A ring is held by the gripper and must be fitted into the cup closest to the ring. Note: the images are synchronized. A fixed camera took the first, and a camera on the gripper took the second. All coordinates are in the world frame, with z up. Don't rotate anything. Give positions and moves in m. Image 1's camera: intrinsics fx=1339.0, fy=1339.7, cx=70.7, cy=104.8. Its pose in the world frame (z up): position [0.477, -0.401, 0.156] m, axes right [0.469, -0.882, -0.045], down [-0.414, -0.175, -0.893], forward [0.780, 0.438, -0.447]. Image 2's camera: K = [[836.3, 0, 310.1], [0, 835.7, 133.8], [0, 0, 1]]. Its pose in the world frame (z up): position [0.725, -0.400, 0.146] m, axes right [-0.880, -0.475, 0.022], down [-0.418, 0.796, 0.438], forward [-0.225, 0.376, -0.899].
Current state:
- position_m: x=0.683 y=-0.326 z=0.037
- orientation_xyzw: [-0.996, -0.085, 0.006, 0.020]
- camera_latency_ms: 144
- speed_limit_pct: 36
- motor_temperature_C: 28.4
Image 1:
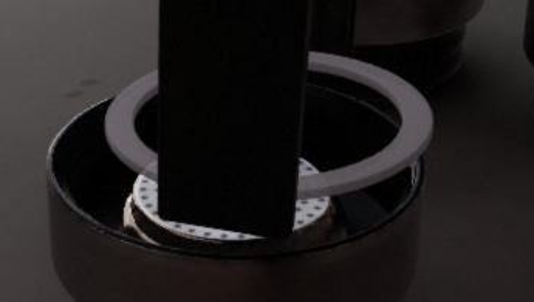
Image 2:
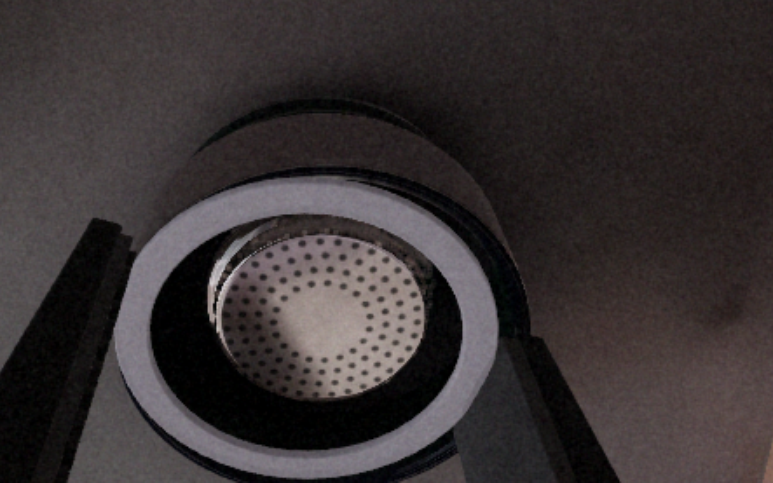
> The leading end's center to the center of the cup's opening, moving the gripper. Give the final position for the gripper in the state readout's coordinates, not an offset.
x=0.677 y=-0.322 z=0.032
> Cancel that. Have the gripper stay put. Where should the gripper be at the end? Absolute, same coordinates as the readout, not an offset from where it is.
x=0.683 y=-0.326 z=0.037
